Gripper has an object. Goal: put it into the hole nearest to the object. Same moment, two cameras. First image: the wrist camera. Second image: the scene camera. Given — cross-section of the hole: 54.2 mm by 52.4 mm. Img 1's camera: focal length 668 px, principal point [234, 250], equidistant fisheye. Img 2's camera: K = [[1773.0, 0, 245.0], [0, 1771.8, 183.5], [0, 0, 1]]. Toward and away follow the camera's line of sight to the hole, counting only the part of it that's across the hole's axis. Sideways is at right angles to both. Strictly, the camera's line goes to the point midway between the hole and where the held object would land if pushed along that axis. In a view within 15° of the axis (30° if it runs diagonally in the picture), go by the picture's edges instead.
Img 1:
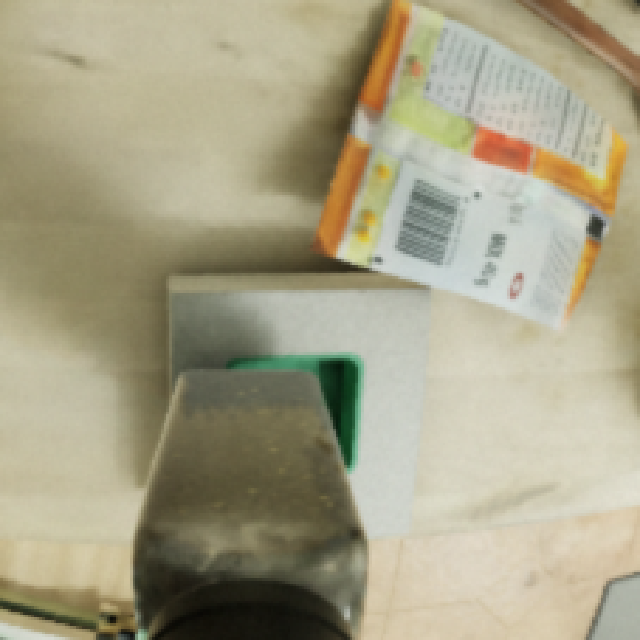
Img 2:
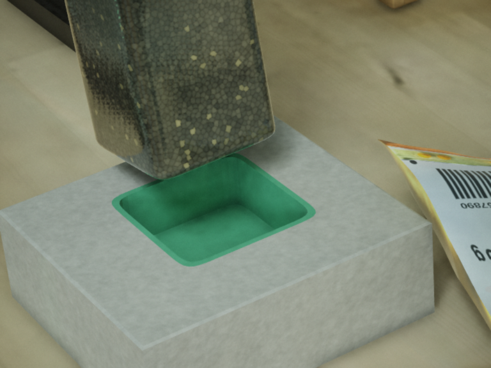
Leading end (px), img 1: [247, 430]
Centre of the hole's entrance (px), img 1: [293, 420]
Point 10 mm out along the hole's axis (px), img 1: [298, 429]
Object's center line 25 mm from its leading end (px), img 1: [247, 459]
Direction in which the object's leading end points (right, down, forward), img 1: [0.02, -0.15, 0.99]
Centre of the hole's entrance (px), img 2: [212, 206]
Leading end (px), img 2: [185, 140]
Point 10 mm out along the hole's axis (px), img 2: [209, 183]
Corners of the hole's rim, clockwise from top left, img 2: [113, 200], [233, 153], [314, 213], [189, 265]
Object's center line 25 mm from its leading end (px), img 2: [173, 78]
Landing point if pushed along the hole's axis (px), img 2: [190, 179]
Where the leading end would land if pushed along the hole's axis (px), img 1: [241, 414]

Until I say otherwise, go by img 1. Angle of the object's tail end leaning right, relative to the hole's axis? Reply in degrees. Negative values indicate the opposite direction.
-8

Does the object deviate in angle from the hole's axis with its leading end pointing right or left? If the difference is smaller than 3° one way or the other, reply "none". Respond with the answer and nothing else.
Right

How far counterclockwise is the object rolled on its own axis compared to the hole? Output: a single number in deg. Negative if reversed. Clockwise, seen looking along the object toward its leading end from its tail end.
0

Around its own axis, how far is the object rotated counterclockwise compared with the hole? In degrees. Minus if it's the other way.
0

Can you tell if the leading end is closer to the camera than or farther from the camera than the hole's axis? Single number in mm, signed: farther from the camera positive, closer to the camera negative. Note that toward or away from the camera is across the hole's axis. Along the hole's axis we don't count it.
-12

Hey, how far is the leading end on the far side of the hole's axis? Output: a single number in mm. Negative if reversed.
-12

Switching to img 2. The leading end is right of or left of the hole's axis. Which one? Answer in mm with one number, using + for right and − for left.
-7

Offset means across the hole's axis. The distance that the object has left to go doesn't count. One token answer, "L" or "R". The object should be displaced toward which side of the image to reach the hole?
R
